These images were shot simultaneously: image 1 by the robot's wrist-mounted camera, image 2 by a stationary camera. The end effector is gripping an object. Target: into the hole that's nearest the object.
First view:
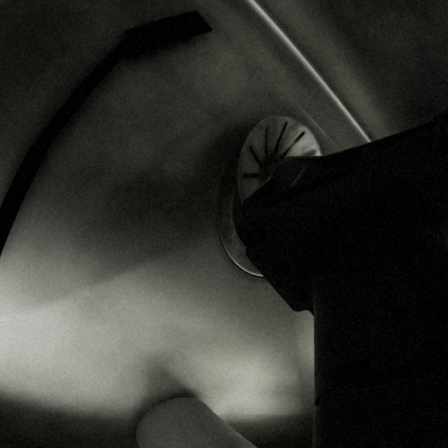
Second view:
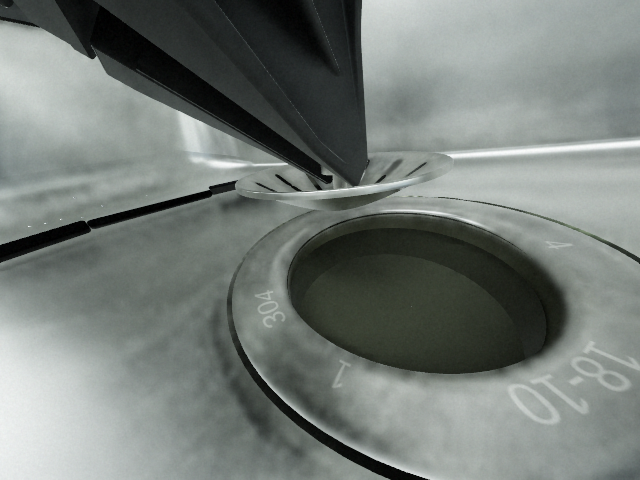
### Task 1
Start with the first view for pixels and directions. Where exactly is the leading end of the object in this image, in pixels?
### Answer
[272, 174]
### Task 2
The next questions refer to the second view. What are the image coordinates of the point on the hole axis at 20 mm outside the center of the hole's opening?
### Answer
[398, 187]
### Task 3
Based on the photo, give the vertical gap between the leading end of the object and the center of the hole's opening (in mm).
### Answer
9.0 mm
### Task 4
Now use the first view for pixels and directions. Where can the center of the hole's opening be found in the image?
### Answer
[281, 205]
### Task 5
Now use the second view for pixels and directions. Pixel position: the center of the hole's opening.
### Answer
[395, 242]
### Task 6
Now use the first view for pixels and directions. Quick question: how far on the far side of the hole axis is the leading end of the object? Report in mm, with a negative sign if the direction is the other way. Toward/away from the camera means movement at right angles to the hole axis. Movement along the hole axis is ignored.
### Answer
-21.0
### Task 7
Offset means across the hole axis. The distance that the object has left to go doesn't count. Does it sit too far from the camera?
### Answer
No.
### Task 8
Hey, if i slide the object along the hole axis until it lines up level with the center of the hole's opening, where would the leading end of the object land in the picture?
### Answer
[264, 173]
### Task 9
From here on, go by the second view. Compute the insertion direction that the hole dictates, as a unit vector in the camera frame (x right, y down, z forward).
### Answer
[0.13, 0.88, 0.46]
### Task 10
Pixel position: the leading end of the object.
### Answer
[340, 203]
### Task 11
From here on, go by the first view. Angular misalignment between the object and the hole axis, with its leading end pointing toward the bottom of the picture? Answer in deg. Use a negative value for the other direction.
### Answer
0
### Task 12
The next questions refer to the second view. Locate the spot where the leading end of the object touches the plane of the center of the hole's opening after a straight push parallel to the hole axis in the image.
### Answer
[341, 221]
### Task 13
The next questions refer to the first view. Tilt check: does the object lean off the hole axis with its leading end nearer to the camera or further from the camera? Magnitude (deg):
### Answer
Nearer, 1°
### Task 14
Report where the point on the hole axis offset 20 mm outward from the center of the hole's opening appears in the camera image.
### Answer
[300, 208]
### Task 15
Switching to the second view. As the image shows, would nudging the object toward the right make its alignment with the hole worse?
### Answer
No
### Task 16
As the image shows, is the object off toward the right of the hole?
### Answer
No
